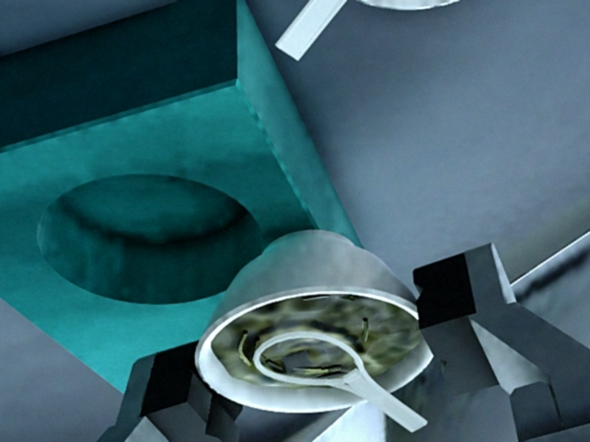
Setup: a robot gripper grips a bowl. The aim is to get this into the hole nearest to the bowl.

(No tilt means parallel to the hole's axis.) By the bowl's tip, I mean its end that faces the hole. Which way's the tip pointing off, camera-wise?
Away from the camera.

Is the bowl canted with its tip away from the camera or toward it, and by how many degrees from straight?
Tip away from the camera, 2°
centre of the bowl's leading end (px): (309, 261)
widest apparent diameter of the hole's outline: 226 px
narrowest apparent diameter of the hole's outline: 130 px
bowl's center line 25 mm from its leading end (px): (319, 374)
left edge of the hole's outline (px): (38, 247)
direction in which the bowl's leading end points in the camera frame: [-0.11, -0.76, 0.64]
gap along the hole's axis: 4.5 mm
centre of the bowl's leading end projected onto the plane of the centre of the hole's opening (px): (308, 242)
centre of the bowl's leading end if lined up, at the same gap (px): (152, 265)
